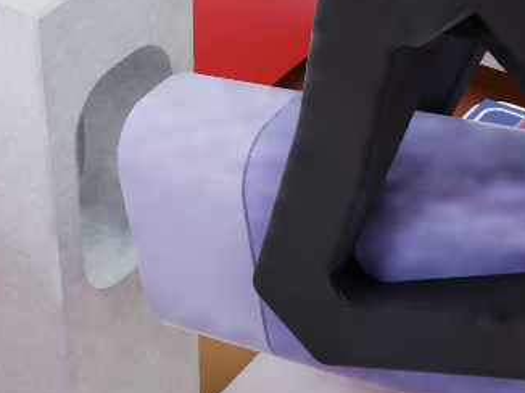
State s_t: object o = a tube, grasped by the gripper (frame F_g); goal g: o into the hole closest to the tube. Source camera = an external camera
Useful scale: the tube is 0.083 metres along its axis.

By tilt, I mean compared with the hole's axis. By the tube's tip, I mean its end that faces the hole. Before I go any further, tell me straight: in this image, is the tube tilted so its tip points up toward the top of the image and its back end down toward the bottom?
No
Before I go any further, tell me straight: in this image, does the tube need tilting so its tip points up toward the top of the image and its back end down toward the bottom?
Yes
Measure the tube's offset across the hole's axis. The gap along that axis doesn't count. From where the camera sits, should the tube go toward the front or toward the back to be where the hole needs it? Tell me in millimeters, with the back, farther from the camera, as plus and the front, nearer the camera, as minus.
+3 mm
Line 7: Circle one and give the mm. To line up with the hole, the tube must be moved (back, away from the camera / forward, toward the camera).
Back, away from the camera, 3 mm
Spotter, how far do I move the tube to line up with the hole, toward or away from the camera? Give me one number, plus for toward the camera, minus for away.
-3 mm
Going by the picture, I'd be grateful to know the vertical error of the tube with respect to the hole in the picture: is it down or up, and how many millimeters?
Down, 1 mm
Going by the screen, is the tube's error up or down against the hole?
The error is down on the screen.
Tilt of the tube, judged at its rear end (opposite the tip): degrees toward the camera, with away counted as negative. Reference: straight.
6°
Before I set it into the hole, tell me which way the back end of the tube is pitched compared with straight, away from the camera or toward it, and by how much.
Toward the camera by 6°
